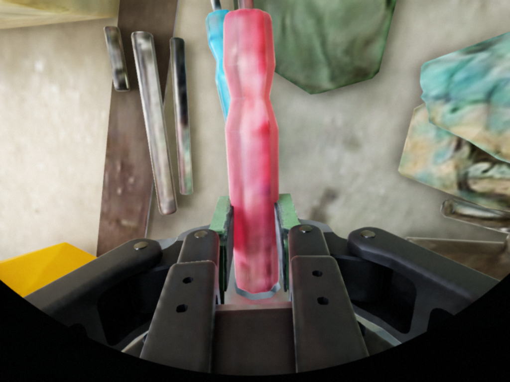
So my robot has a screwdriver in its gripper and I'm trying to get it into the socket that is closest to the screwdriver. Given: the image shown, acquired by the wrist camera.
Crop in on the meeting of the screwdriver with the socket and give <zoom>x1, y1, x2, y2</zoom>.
<zoom>150, 130, 360, 340</zoom>
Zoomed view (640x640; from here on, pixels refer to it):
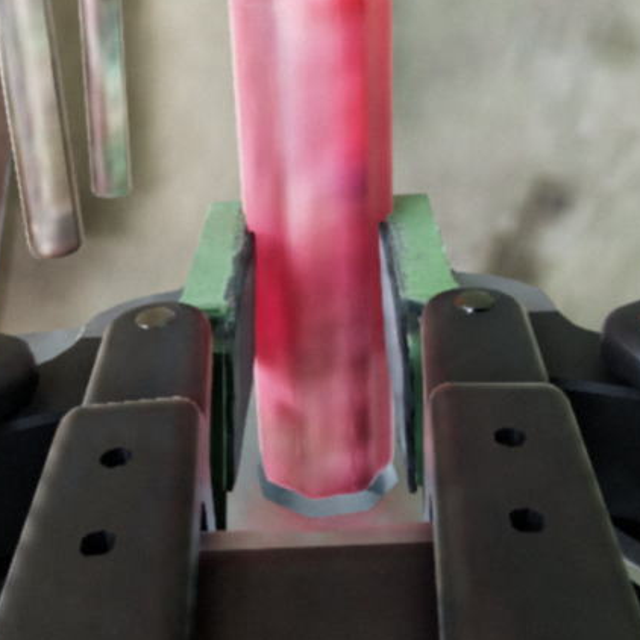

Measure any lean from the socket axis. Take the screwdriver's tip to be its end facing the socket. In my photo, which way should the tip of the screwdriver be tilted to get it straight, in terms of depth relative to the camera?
Toward the camera

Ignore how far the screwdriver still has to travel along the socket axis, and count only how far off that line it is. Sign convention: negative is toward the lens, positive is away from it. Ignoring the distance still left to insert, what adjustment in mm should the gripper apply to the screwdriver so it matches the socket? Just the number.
2

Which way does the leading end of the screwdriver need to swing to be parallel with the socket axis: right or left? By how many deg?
Left, 1°
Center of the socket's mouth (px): (326, 472)
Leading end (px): (326, 461)
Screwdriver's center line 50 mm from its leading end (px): (313, 194)
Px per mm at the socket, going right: 5.6
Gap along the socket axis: 3 mm
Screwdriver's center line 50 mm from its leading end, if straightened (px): (320, 187)
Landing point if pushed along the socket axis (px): (327, 477)
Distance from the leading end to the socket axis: 2 mm
